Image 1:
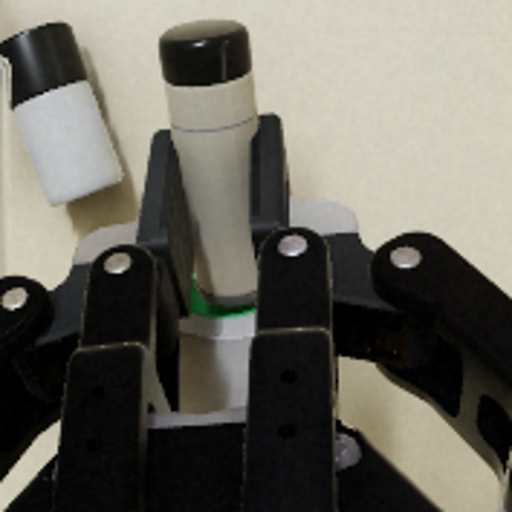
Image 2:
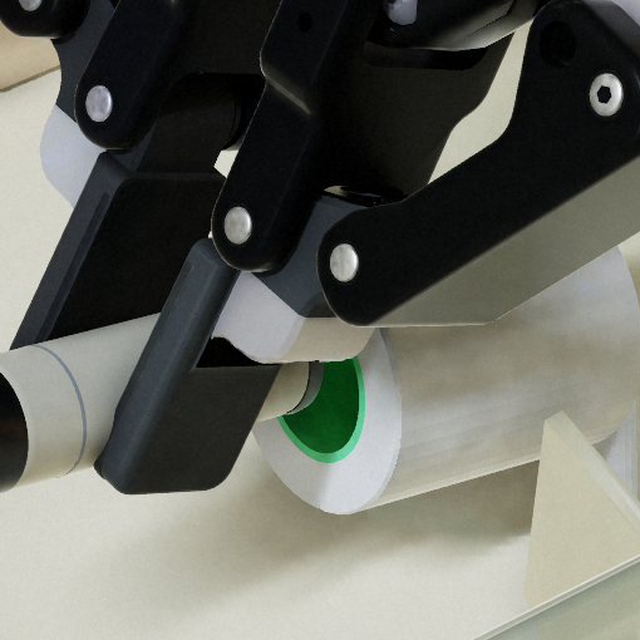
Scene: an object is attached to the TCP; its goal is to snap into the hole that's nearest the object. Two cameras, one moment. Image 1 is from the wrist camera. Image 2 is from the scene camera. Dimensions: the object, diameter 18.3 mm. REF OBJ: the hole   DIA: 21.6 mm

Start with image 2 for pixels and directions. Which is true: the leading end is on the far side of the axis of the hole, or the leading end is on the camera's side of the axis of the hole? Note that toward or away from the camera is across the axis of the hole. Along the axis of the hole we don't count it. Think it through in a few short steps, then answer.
Image 2: leading end at (283, 347), hole at (312, 378)
Image 1: leading end at (236, 285), hole at (227, 290)
Let g be the gap along the axis, d the offset away from image 2's camera, and s the offset downward in image 2
s ≈ -5.2 mm
In image 2 it looks 2.8 mm out along the axis: 0.83 g + 0.56 d = 2.8
In image 1 it looks 2.2 mm across the axis (right is positive): 0.78 d - 0.62 s = 2.2
Solving: g = 4.3 mm, d = -1.3 mm
=> camera's side
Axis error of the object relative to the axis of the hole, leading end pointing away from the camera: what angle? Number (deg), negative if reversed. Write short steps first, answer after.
Leading end at (283, 347)
30 mm back along its center line: (113, 392)
If it were straight, that would be at (105, 394)
The difference has a component of 7.9 px towards the camera
At about 3.88 px/mm, that's 7.9 / 3.88 = 2.0 mm
Its rear end leans asin(2.0 / 30) = 4° that way, so its leading end points away from the camera
=> 4
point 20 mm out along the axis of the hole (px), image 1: (221, 215)
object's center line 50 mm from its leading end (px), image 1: (208, 77)
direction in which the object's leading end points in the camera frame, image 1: [0.09, 0.82, 0.56]
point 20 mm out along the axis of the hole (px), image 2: (196, 409)
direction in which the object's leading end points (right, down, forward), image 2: [0.72, -0.20, 0.66]
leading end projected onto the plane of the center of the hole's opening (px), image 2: (308, 341)
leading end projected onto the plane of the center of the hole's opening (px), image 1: (237, 300)
